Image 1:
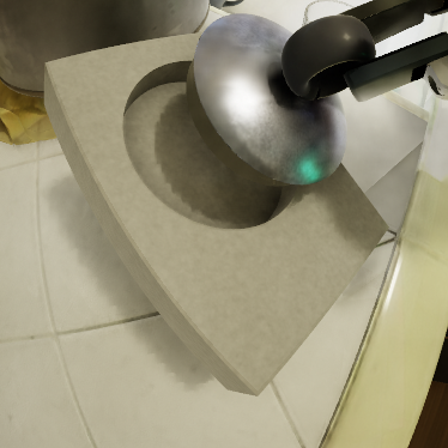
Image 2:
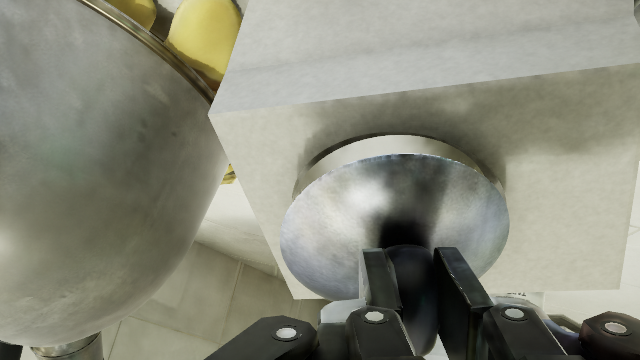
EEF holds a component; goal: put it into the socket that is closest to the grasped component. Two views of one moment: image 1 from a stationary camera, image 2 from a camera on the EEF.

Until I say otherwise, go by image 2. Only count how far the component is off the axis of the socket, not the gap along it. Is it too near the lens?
Yes
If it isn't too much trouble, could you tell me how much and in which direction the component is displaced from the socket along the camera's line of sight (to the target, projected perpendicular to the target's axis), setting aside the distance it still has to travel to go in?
14.8 mm toward the camera
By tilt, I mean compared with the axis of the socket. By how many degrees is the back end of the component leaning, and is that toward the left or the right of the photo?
9°, toward the right.
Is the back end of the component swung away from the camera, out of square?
No
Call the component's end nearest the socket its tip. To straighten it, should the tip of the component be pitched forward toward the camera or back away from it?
The tip should be pitched forward toward the camera.
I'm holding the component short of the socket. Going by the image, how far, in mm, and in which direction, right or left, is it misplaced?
2.4 mm, left
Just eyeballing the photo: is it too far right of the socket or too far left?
It's too far left.
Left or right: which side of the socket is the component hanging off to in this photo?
left
